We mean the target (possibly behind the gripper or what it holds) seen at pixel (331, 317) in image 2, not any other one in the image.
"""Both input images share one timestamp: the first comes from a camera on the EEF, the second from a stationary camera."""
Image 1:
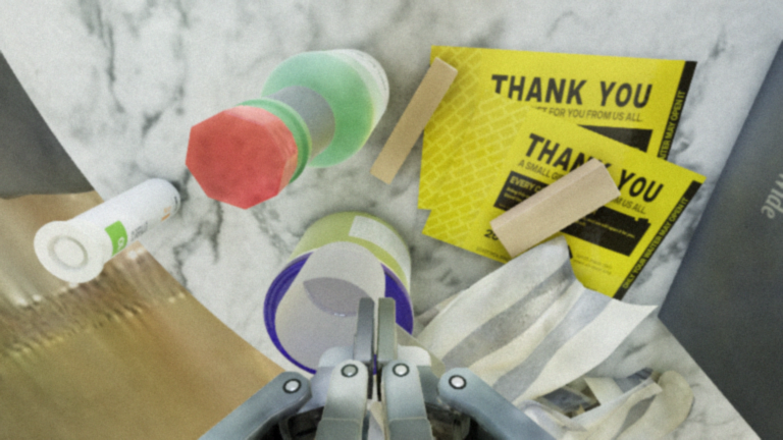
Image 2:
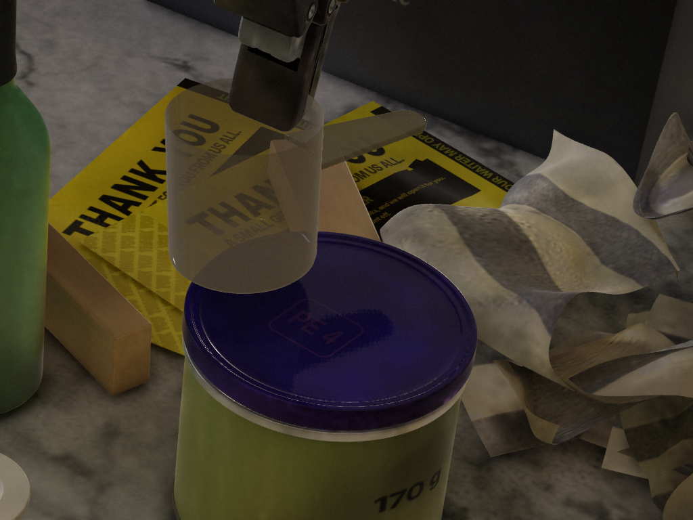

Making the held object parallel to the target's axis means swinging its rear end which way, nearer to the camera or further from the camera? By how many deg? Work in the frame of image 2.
3° nearer
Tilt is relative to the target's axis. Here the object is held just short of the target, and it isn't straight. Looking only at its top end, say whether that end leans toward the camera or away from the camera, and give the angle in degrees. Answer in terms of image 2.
Away from the camera, 3°
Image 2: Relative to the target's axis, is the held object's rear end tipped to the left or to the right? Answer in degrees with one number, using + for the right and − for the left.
-5
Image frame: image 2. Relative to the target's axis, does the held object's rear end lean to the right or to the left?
left
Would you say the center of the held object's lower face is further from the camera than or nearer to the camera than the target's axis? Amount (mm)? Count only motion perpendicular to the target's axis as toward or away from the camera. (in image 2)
16.2 mm further
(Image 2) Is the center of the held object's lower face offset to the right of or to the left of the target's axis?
left
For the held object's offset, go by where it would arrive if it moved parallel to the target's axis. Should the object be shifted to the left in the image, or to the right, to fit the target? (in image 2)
It should be shifted to the right.
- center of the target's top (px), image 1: (337, 321)
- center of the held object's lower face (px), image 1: (344, 278)
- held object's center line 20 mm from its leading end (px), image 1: (338, 296)
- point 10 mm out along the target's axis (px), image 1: (334, 332)
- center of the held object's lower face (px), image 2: (242, 256)
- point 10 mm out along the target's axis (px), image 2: (335, 290)
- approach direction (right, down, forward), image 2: [-0.11, 0.81, 0.57]
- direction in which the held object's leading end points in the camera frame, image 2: [-0.03, 0.85, 0.53]
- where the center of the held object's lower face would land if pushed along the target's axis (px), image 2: (240, 274)
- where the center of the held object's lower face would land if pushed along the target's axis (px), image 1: (346, 272)
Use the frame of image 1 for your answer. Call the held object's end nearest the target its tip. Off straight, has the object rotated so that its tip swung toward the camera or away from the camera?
Away from the camera
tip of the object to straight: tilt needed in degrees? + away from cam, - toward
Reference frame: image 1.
-5°
